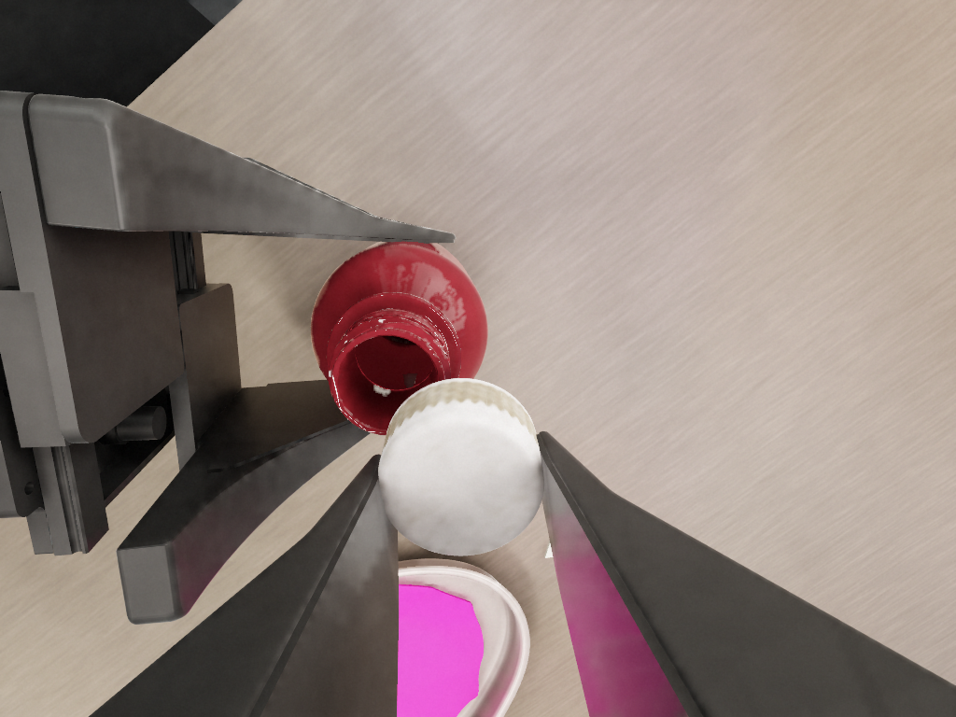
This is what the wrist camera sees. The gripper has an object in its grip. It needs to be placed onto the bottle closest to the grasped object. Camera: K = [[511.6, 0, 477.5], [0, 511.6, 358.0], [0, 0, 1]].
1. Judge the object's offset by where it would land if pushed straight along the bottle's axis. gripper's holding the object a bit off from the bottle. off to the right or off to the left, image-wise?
to the right
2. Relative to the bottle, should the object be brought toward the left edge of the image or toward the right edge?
It should be brought toward the left edge.
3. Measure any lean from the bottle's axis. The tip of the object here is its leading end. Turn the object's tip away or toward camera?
away
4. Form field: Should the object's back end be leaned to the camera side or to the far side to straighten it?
The back end should be leaned 4° to the camera side.
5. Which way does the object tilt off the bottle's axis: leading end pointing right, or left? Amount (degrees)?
right, 3 deg
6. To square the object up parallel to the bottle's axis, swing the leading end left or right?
left
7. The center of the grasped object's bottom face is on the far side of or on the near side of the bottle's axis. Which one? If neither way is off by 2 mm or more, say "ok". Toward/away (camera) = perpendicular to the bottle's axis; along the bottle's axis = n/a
far side
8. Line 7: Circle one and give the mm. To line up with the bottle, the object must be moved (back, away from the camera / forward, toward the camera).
Forward, toward the camera, 9.1 mm
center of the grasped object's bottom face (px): (461, 447)
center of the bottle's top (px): (388, 384)
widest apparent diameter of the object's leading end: 151 px
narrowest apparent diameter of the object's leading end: 133 px
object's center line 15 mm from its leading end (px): (461, 491)
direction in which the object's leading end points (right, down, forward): [-0.03, -0.34, 0.94]
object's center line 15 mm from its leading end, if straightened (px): (466, 485)
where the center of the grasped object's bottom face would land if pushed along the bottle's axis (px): (458, 425)
